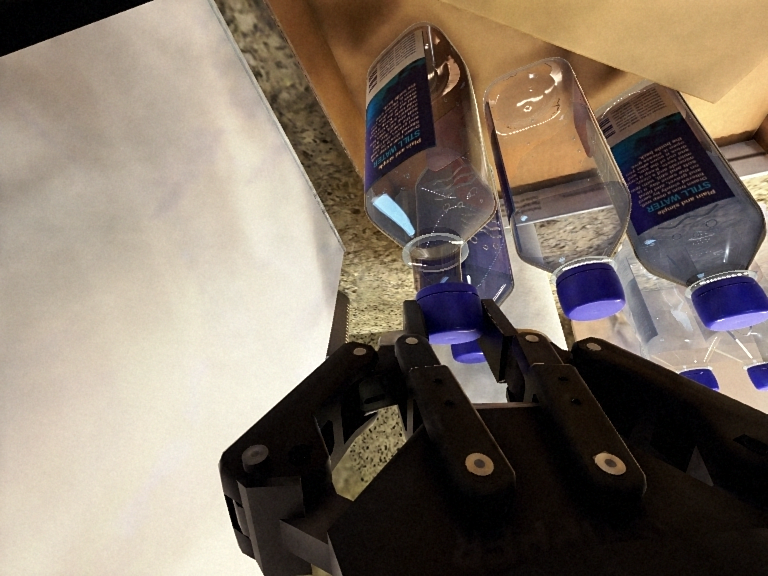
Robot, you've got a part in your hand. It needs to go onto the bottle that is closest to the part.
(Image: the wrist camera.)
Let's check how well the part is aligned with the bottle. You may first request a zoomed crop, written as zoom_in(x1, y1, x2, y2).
zoom_in(380, 250, 510, 380)
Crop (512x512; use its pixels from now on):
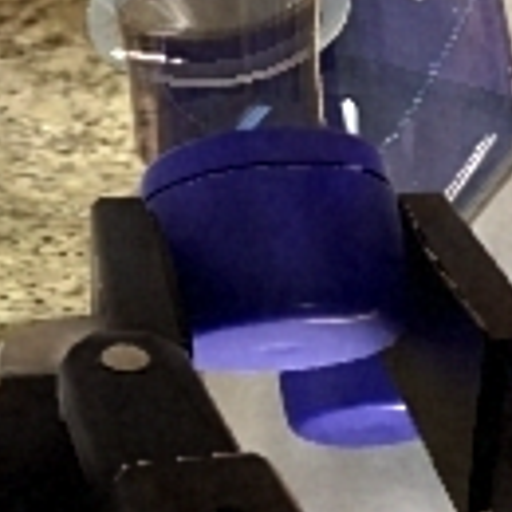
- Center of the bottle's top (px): (229, 142)
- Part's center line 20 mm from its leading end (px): (277, 332)
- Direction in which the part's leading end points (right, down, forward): [-0.03, -0.93, 0.36]
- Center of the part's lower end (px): (260, 169)
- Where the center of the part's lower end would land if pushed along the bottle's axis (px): (256, 138)

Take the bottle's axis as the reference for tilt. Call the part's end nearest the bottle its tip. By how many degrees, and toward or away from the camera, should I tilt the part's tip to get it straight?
8 degrees, away from the camera.

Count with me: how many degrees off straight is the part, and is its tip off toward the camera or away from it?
8 degrees, toward the camera.
